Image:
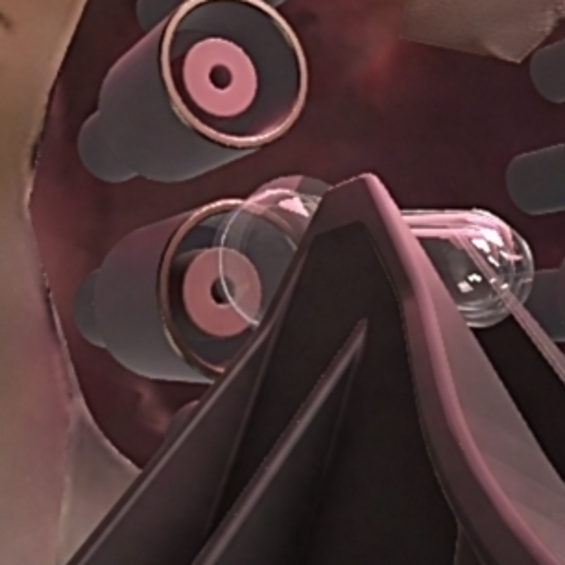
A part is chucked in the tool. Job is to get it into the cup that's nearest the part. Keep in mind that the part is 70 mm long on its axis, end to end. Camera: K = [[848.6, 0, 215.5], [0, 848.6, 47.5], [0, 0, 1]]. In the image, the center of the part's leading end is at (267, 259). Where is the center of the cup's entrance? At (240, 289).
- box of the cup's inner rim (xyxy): [169, 211, 307, 372]
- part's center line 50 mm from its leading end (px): (424, 265)
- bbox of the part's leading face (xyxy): [210, 195, 321, 324]
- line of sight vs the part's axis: 28.1 degrees
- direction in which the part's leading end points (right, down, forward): [-0.42, 0.20, 0.89]
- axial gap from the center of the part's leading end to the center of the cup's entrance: 17 mm
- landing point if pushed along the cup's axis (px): (231, 265)
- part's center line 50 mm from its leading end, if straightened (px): (424, 229)
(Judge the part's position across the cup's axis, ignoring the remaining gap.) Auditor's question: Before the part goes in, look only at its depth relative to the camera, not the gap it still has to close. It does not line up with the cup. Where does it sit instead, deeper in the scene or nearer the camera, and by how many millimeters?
Nearer the camera, 1 mm
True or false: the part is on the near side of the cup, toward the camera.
True
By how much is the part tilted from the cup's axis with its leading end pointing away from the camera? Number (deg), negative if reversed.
1.3
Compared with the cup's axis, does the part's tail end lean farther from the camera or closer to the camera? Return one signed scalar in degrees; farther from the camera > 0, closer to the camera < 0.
-1.3
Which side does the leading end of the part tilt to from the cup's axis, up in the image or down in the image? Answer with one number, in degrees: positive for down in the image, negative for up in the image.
-5.9
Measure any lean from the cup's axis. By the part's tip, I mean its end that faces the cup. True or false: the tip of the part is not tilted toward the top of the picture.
False
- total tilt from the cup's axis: 6.0 degrees
